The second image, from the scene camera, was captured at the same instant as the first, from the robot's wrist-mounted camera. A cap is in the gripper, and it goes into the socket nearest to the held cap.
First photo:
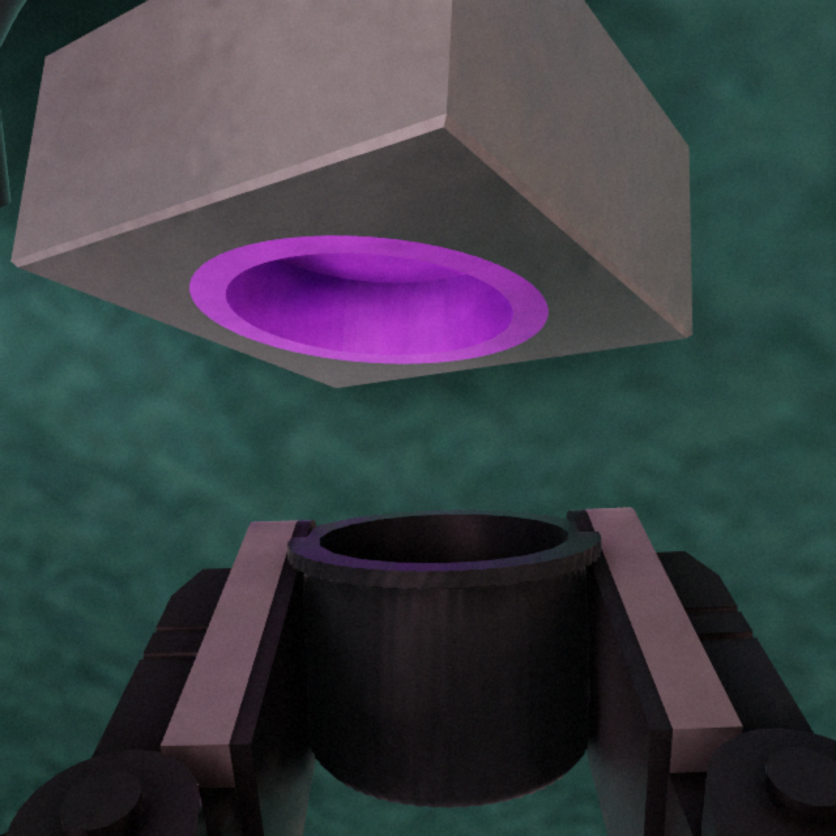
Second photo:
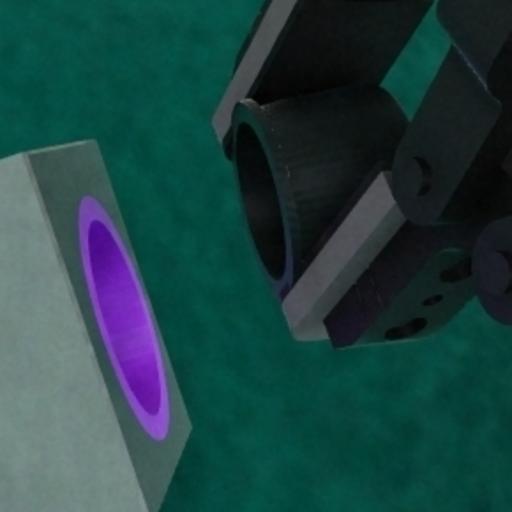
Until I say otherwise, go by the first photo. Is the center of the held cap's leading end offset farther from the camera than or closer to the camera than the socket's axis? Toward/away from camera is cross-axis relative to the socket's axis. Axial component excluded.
Closer

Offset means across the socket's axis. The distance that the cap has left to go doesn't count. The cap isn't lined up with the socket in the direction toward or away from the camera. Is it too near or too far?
Too near

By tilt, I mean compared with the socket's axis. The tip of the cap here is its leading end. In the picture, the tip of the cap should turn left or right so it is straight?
right

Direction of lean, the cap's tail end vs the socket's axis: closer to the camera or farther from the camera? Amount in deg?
Farther, 17°

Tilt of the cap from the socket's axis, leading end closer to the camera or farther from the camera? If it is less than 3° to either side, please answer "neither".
Closer

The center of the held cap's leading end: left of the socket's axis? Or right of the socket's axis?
Right

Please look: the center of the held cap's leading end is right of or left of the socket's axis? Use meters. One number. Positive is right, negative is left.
0.0093
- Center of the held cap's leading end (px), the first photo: [443, 535]
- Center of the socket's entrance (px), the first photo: [370, 311]
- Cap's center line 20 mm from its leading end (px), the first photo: [448, 726]
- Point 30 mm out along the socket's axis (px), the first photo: [352, 575]
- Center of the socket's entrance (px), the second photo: [126, 316]
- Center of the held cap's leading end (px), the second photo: [259, 201]
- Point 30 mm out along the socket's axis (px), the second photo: [307, 261]
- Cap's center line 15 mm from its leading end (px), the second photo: [352, 180]
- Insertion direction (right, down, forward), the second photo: [-0.93, 0.29, 0.22]
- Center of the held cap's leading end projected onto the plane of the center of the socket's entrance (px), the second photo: [105, 251]
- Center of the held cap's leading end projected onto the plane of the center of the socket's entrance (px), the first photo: [454, 298]

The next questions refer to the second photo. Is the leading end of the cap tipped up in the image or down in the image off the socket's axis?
Up

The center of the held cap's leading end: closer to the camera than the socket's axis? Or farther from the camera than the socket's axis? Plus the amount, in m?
Closer, 0.0002 m

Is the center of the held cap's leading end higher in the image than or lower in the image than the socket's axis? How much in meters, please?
Higher, 0.0110 m
